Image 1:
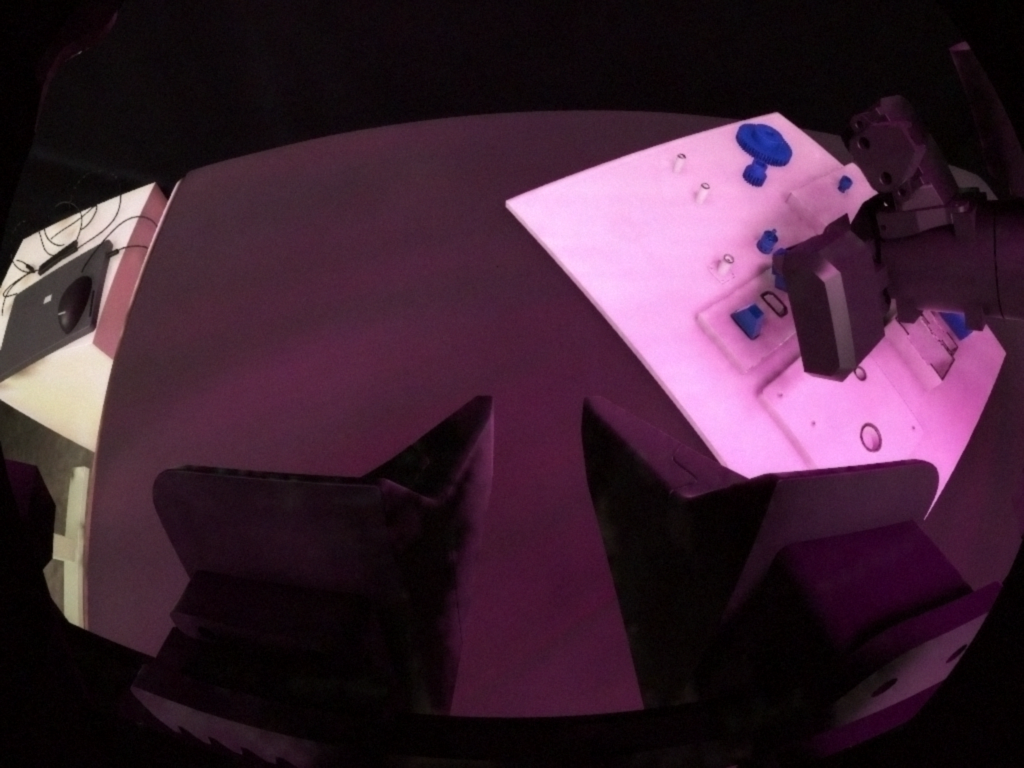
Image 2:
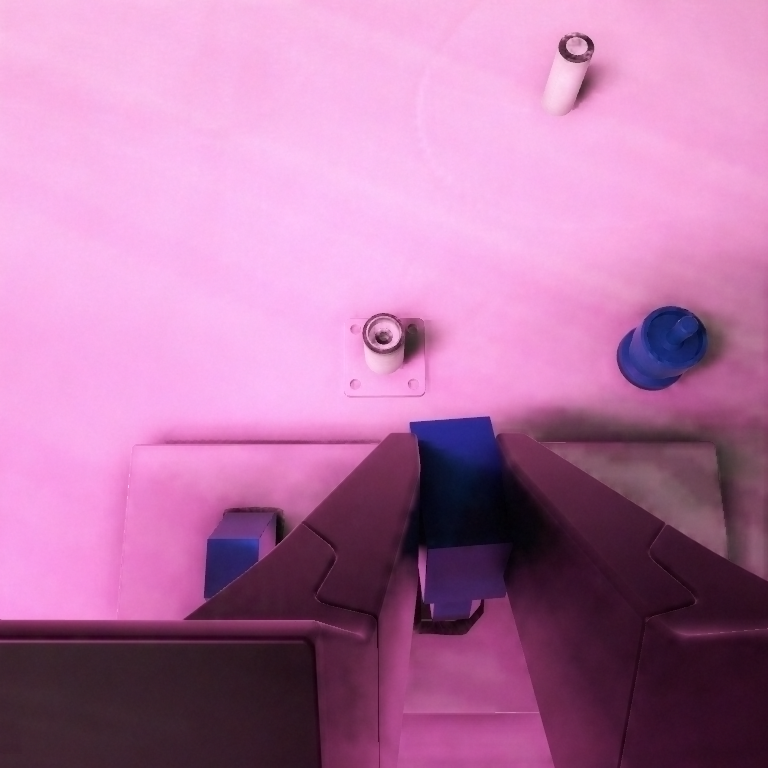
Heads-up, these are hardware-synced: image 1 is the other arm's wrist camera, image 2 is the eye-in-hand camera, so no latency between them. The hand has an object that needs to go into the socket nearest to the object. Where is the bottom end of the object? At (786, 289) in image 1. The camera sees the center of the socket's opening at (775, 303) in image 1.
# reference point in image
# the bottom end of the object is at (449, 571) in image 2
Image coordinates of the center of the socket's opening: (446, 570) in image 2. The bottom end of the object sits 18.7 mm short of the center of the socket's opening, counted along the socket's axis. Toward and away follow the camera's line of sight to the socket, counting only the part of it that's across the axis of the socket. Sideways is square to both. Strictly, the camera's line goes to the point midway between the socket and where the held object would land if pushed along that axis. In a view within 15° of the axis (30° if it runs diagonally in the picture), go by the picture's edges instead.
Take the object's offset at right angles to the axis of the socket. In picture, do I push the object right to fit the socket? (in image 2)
Yes
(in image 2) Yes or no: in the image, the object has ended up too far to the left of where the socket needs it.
Yes
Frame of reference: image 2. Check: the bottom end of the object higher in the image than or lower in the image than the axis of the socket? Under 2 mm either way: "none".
none
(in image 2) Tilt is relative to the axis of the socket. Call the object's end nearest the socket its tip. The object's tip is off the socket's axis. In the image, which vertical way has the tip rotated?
Down
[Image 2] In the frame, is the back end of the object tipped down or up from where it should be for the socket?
up
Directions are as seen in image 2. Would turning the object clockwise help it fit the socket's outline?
Yes.
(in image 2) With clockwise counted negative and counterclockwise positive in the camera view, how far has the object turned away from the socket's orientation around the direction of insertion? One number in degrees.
+5°
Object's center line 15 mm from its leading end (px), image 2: (455, 522)
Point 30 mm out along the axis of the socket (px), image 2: (460, 567)
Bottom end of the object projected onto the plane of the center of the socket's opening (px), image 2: (441, 573)
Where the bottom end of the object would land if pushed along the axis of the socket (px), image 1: (775, 304)
